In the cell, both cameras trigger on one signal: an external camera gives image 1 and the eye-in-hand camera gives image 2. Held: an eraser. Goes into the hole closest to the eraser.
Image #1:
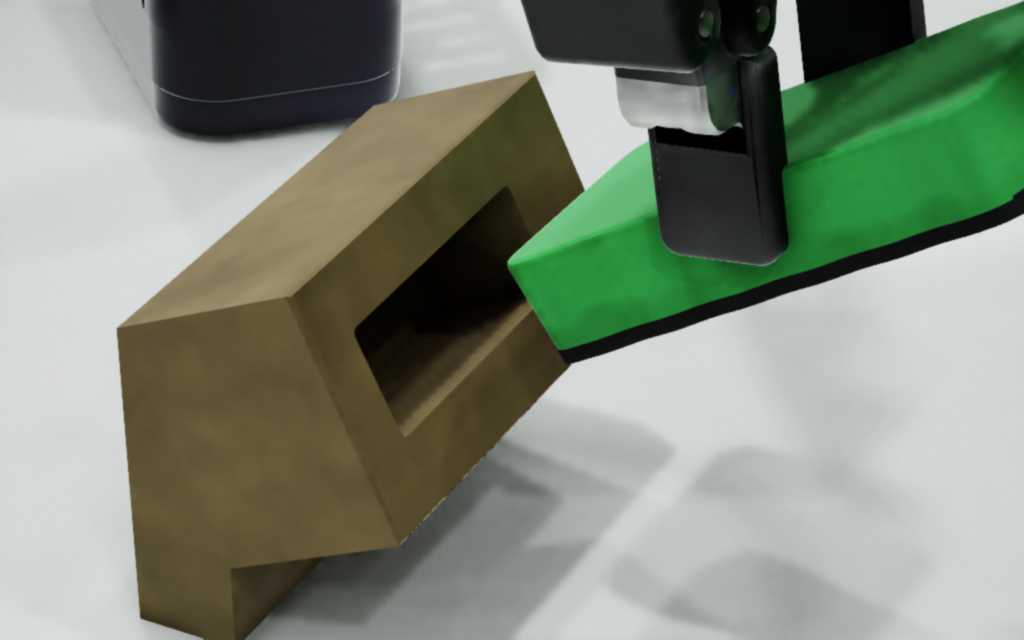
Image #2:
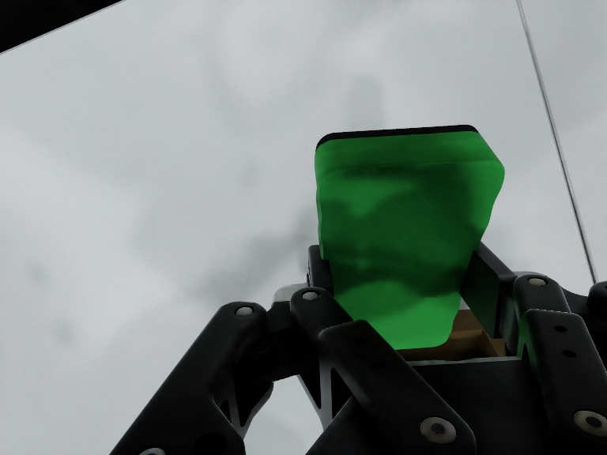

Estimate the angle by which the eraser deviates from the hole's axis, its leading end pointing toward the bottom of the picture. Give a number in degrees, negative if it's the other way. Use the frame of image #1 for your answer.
7
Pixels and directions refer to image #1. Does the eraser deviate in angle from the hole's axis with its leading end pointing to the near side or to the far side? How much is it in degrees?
far side, 3 deg
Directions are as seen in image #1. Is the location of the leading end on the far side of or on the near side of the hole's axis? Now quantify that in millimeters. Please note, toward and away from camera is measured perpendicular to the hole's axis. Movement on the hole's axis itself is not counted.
far side, 25 mm
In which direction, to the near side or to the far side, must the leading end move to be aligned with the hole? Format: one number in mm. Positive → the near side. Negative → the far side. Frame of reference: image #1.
25
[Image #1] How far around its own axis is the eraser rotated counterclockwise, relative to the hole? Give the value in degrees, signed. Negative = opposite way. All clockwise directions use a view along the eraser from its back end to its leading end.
-2
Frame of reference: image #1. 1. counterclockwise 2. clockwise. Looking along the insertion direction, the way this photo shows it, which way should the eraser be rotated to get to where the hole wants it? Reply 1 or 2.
1
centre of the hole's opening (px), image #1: [456, 308]
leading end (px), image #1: [593, 255]
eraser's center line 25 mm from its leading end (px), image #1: [699, 218]
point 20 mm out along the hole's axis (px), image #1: [547, 292]
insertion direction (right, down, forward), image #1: [-0.80, 0.14, 0.59]
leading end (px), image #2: [381, 331]
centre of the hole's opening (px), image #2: [435, 352]
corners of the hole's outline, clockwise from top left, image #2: [372, 339], [484, 328], [503, 365], [381, 377]
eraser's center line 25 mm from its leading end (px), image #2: [385, 299]
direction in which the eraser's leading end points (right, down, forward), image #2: [0.05, 0.72, 0.70]
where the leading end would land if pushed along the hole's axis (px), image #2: [380, 349]
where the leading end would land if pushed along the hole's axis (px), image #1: [533, 266]
